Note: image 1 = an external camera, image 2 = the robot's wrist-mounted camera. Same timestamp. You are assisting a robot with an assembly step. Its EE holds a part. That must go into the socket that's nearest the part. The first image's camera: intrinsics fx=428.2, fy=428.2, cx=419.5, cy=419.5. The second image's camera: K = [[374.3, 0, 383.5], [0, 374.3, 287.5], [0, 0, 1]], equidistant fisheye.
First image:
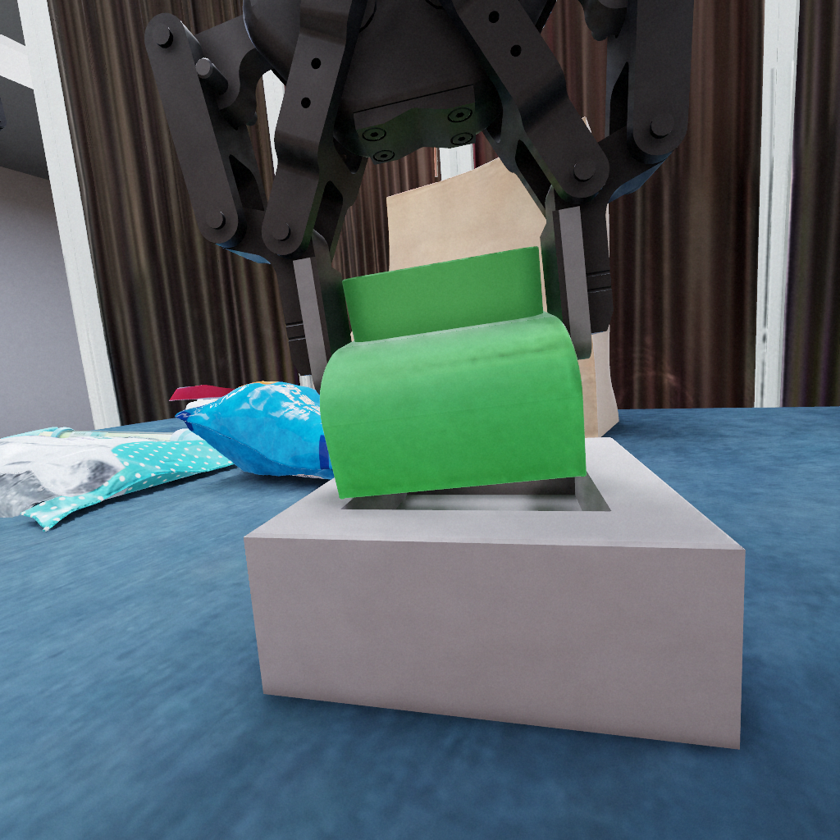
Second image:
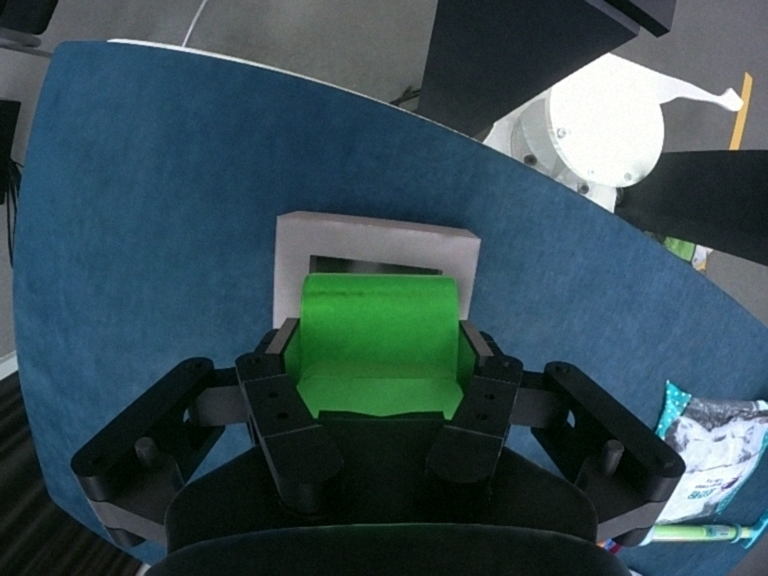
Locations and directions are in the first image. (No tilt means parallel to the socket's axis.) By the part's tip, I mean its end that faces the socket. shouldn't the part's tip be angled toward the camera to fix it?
yes
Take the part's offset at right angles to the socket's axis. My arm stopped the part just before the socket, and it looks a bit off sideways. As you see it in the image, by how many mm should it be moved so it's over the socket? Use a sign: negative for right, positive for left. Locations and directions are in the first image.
-5 mm
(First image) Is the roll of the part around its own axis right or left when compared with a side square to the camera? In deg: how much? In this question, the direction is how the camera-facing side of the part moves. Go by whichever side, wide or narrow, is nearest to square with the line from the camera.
left, 4°
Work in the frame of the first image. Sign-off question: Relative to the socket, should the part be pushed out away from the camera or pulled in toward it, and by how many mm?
In toward the camera, 3 mm
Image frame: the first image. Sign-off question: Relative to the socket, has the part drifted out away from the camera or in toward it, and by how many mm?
Out away from the camera, 3 mm
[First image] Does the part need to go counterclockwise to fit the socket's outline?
No
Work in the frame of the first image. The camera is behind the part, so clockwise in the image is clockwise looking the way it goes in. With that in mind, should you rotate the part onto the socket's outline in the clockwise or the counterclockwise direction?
Rotate it in the clockwise direction.
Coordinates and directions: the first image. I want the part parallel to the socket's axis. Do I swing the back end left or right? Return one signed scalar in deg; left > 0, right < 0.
-4
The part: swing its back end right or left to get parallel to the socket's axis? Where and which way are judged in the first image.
right
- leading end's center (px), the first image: (460, 442)
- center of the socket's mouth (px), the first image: (478, 474)
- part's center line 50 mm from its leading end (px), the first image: (437, 280)
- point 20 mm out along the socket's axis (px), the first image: (474, 411)
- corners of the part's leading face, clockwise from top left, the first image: (383, 422), (544, 403), (587, 476), (339, 499)
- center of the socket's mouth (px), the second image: (369, 324)
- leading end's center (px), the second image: (378, 338)
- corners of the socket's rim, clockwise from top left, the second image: (309, 254), (442, 270), (423, 387), (304, 372)
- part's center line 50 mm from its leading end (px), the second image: (379, 369)
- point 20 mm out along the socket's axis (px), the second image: (365, 340)
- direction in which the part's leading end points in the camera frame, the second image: [-0.02, -0.08, 1.00]
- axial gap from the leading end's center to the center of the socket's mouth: 10 mm
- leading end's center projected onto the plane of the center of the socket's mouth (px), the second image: (379, 330)
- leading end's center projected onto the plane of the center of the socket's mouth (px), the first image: (461, 472)
